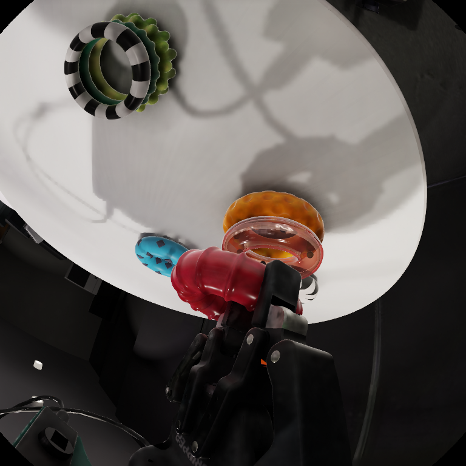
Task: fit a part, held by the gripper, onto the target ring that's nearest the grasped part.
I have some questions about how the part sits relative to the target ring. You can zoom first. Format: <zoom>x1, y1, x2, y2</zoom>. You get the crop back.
<zoom>140, 150, 350, 360</zoom>
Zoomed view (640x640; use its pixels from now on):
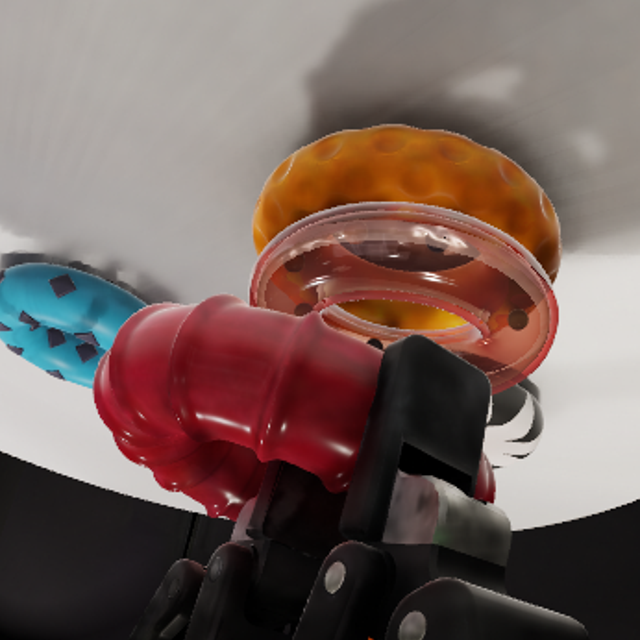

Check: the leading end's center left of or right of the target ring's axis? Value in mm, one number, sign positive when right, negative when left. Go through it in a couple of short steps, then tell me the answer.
Leading end at (309, 396), target ring at (395, 355)
Gap along the axis ≈ 16.6 mm
Pushed straight on, it lands at (322, 336)
Its miss has a component of 75.4 px left
Scale that way ≈ 3.9 px/mm
Offset = 75.4 / 3.9 = 19.3 mm
Final answer: -19.3

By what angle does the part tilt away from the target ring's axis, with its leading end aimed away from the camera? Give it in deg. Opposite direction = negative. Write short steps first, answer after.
If it were straight, the part would be seen about 70° from end-on
It's seen about 65° from end-on
Its back end leans 70 - 65 = 5° toward the camera, so its leading end points away from the camera
Final answer: 5

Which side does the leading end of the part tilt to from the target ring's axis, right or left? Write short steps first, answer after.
Leading end at (309, 396)
10 mm back along its center line: (295, 431)
If it were straight, that would be at (301, 434)
The difference has a component of 6.4 px left
At about 4.21 px/mm, that's 6.4 / 4.21 = 1.5 mm
Its back end leans asin(1.5 / 10) = 9° that way, so its leading end points right
Final answer: Right

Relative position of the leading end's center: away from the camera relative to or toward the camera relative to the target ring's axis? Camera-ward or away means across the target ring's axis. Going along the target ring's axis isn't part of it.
Toward
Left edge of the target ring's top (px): (261, 331)
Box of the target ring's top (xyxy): [262, 280, 533, 406]
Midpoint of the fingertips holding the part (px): (387, 376)
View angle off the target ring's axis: 65°
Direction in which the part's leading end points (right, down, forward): [0.36, -0.73, 0.58]
